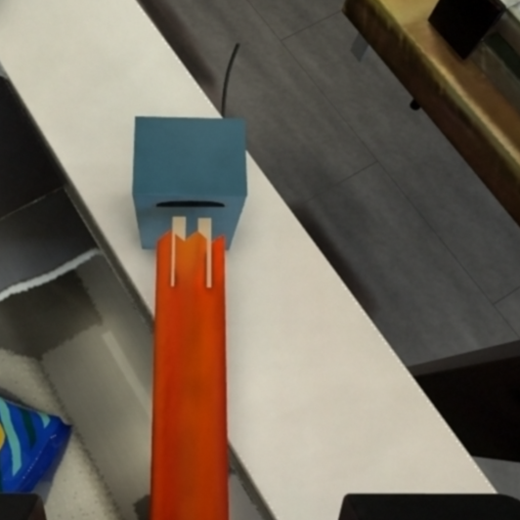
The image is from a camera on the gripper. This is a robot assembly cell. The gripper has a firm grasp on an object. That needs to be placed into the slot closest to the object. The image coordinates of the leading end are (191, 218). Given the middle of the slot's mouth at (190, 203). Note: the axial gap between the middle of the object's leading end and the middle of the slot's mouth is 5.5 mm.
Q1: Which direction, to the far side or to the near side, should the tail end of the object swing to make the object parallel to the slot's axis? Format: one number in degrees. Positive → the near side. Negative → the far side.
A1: +0.2
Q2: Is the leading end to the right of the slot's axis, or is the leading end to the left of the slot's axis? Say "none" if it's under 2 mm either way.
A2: none
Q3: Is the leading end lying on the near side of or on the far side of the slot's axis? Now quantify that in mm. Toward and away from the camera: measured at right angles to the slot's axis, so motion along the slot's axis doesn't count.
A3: far side, 1.5 mm
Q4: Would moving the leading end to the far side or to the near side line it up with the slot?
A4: near side
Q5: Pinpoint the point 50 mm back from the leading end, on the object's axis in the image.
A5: (190, 347)
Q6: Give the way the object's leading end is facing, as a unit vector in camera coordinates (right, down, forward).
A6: [0.01, -0.96, 0.27]
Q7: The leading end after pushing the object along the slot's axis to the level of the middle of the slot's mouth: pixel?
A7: (191, 205)
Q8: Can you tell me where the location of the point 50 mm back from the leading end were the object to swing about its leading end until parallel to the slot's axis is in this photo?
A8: (192, 347)
